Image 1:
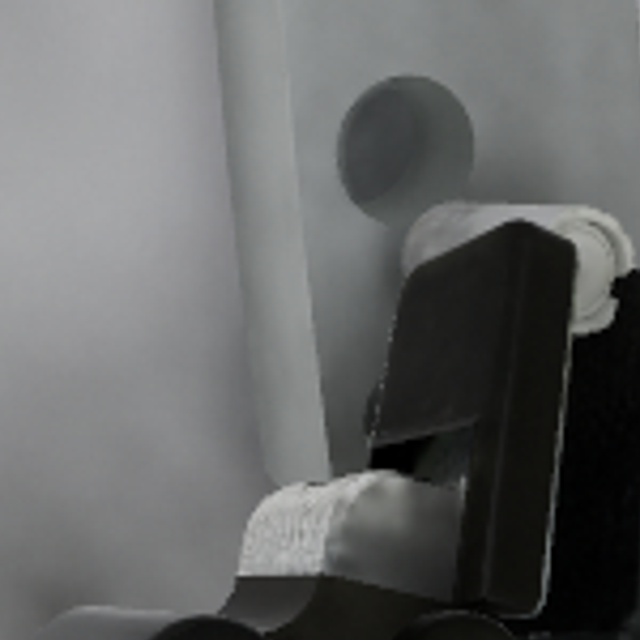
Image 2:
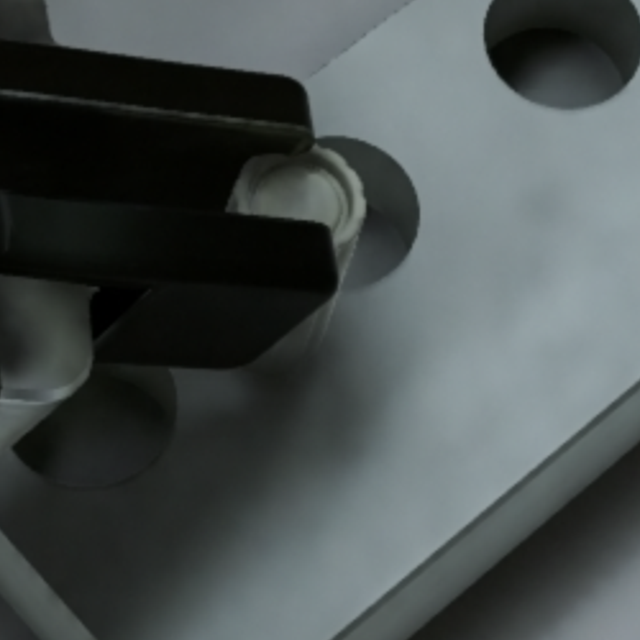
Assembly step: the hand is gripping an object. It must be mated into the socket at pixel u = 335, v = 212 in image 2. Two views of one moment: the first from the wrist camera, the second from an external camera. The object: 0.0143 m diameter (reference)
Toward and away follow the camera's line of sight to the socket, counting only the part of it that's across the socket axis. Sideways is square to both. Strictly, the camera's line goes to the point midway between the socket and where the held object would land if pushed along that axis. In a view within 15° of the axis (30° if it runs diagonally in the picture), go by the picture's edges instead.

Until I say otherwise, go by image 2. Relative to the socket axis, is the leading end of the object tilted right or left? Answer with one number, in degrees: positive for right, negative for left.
-6
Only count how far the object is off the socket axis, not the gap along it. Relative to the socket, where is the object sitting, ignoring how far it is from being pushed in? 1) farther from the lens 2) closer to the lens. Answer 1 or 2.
2
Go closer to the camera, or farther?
Farther.
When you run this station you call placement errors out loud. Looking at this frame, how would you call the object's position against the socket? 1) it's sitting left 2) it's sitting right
1
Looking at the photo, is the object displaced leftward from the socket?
Yes
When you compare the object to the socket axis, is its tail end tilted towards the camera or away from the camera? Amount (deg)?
away, 5°
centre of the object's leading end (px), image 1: (453, 259)
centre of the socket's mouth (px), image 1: (407, 151)
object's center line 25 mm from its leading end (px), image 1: (569, 270)
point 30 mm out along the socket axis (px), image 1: (544, 182)
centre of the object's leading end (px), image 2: (261, 314)
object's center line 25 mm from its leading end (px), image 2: (296, 210)
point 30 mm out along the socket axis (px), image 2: (348, 99)
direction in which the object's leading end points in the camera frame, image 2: [-0.28, 0.45, 0.85]
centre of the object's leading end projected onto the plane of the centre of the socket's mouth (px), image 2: (260, 318)
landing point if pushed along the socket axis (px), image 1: (448, 257)
